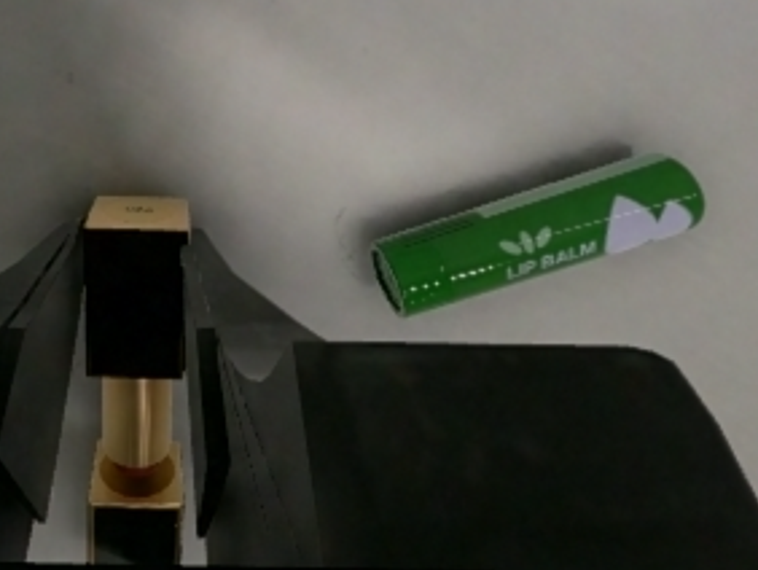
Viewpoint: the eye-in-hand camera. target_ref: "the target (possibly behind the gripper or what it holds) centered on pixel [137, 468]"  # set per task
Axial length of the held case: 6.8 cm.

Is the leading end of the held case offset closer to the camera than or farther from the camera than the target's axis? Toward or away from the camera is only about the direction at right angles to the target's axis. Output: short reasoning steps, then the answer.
Leading end at (136, 460), target at (137, 468)
Gap along the axis ≈ 1.1 mm
Pushed straight in, it lands at (136, 464)
Its miss has a component of 4.6 px farther from the camera
Scale that way ≈ 2.79 px/mm
Offset = 4.6 / 2.79 = 1.6 mm
Answer: Farther

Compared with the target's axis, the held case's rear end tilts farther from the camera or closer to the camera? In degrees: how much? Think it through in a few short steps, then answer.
Leading end at (136, 460)
50 mm back along its center line: (138, 282)
If it were straight, that would be at (141, 281)
The difference has a component of 1.3 px closer to the camera
At about 1.77 px/mm, that's 1.3 / 1.77 = 0.7 mm
Its rear end leans asin(0.7 / 50) = 1° that way, so its leading end points farther from the camera
Answer: 1° closer

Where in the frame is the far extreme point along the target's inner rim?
(138, 443)

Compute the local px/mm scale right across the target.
3.9
